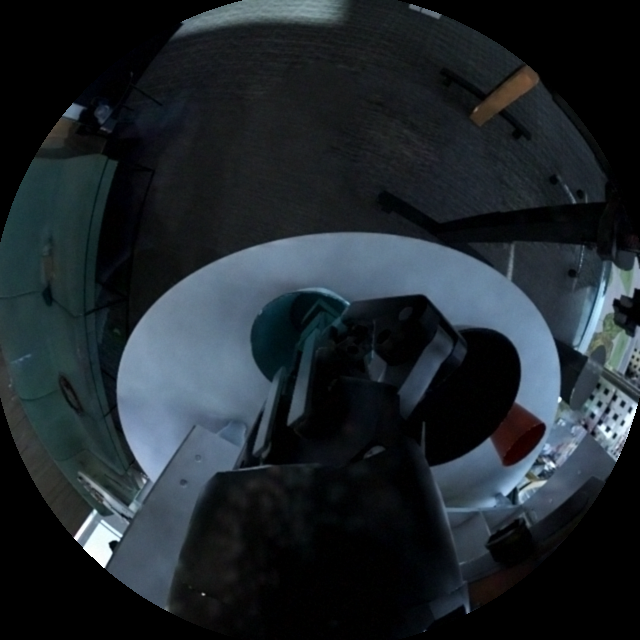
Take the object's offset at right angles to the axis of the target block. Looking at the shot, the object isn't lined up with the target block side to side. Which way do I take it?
Left
